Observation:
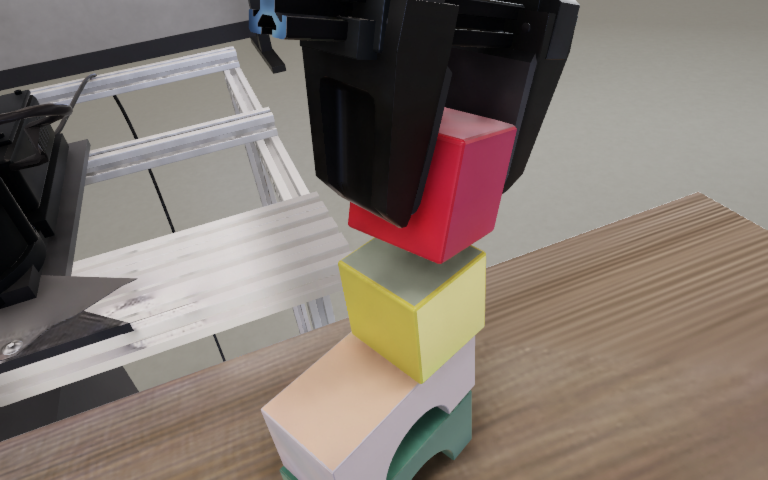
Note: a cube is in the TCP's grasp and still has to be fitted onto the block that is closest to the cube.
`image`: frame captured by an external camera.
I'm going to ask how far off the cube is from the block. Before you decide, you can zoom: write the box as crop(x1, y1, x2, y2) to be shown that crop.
crop(260, 50, 540, 330)
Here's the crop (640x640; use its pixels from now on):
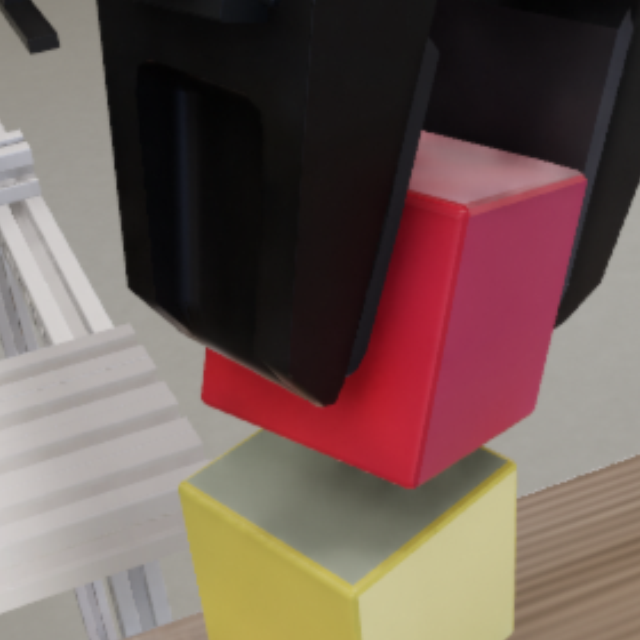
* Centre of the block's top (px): (345, 471)
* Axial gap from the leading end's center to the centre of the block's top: 0.0068 m

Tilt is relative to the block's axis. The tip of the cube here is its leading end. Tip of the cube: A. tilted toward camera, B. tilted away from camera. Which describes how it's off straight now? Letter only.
A

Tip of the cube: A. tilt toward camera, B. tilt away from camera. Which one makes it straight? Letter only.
B

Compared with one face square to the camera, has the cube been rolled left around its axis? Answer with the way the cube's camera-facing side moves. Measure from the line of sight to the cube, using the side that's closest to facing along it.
Yes
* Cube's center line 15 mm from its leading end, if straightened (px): (364, 301)

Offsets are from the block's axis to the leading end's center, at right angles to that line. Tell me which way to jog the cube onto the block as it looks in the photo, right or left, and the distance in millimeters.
Left, 3.8 millimeters

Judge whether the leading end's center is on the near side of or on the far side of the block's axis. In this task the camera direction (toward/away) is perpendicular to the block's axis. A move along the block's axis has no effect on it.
Far side

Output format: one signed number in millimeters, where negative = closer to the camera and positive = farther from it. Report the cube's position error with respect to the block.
2.6
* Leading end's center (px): (372, 410)
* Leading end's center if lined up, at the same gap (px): (340, 425)

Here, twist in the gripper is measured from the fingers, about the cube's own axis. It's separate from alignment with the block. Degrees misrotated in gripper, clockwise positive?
-9°

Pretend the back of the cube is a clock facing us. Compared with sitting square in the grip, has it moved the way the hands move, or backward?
It has moved backward, 9°.
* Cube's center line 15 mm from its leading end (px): (392, 289)

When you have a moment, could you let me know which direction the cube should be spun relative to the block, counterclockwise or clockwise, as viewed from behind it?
Clockwise

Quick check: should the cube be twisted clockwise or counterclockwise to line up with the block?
clockwise
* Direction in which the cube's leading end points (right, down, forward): [-0.12, 0.90, 0.42]
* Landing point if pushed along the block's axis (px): (375, 455)

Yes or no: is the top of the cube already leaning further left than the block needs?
no

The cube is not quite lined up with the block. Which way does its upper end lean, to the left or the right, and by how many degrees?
To the right, 13°
